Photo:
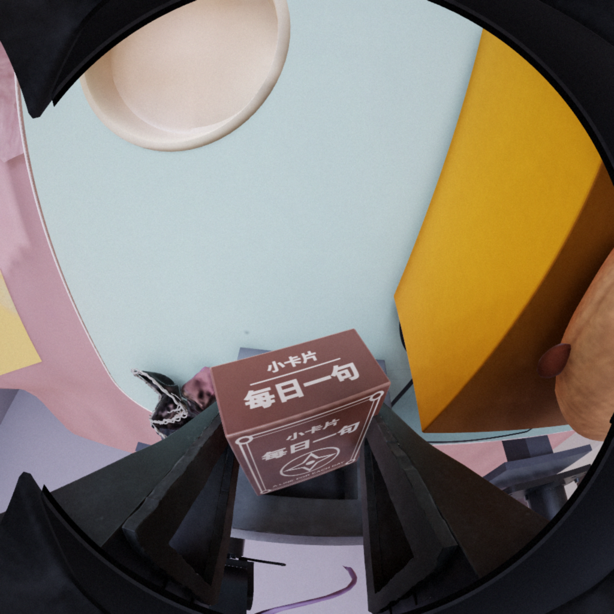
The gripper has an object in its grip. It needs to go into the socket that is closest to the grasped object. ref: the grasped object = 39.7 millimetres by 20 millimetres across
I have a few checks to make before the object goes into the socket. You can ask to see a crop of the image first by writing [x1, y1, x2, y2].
[240, 330, 490, 580]
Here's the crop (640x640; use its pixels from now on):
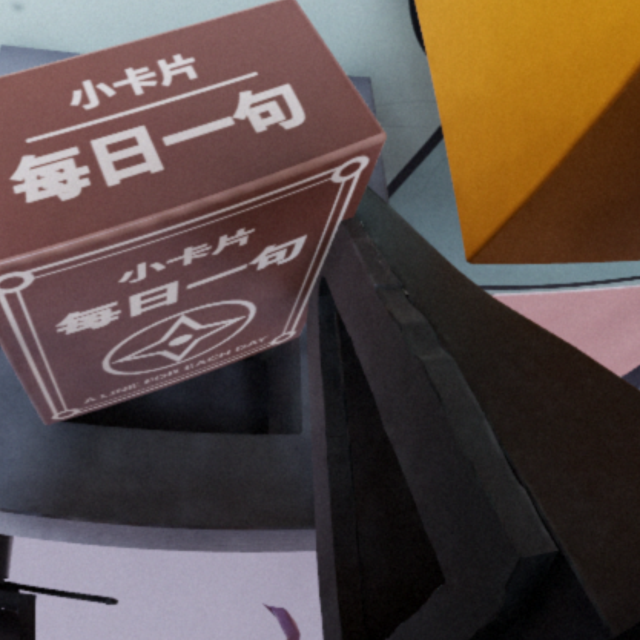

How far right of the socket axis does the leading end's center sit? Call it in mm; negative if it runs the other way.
-5.1

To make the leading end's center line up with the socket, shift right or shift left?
Right

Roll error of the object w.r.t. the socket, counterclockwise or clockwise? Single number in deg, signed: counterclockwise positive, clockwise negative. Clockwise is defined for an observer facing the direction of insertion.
24

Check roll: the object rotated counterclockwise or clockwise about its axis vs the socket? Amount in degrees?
Counterclockwise, 24°

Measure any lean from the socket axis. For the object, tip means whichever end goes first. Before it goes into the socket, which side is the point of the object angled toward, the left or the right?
It's angled toward the right.

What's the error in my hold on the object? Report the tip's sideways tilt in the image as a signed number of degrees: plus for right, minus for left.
4°

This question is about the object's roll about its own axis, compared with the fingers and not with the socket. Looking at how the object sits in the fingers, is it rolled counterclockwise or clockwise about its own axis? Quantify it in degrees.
Counterclockwise, 23°

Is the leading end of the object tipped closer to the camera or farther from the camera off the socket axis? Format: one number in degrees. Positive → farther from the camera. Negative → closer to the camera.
2

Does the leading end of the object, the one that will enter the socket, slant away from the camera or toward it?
away

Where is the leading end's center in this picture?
(152, 326)

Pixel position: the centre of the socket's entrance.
(175, 366)

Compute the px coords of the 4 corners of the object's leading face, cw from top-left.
(6, 307), (247, 230), (301, 336), (44, 427)

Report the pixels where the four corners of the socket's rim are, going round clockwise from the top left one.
(55, 293), (298, 310), (302, 434), (39, 419)

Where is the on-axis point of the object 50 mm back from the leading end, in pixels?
(150, 148)

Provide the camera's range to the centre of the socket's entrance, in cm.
14.0 cm

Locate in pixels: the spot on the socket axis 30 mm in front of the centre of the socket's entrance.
(195, 301)

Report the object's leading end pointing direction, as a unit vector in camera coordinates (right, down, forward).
[-0.02, 0.74, 0.67]

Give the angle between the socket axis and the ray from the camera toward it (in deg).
19°

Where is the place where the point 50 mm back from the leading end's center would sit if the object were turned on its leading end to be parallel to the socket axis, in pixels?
(187, 143)

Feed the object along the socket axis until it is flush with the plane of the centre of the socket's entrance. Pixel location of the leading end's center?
(144, 364)
